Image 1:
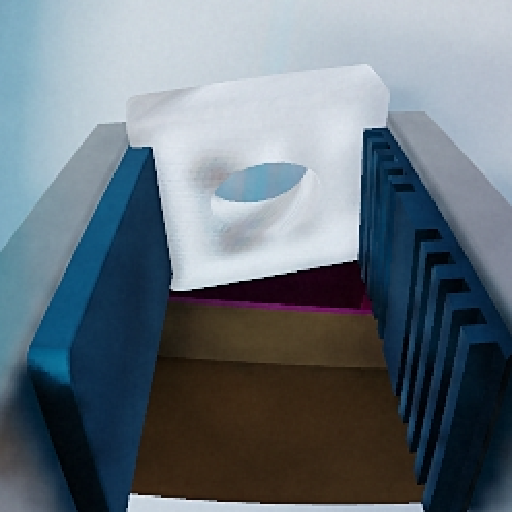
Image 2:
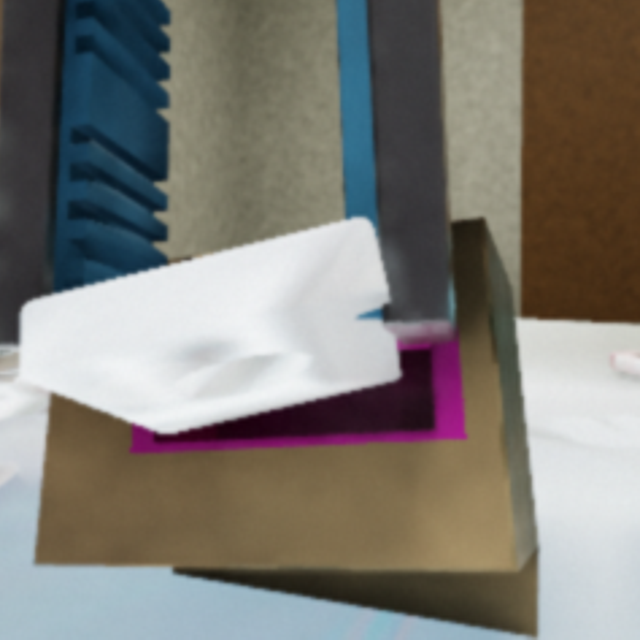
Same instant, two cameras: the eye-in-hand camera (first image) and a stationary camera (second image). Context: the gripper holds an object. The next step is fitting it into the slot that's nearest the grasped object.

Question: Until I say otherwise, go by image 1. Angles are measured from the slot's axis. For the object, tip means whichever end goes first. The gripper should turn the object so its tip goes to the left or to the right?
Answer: So the tip goes to the left.
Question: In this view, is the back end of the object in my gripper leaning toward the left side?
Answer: Yes
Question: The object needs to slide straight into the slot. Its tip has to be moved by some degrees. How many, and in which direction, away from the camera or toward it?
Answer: 8 degrees, toward the camera.
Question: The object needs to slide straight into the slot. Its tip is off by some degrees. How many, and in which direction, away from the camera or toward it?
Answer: 8 degrees, away from the camera.
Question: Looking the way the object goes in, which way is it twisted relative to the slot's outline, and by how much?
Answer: Counterclockwise, 11°
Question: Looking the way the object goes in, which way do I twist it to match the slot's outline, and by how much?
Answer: Clockwise, 11°
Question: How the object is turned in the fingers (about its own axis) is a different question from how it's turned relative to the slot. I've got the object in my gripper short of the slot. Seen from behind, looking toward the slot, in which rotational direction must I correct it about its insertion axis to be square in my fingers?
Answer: Clockwise
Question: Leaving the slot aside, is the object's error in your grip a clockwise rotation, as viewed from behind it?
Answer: No
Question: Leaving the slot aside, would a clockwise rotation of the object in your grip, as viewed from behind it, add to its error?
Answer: No
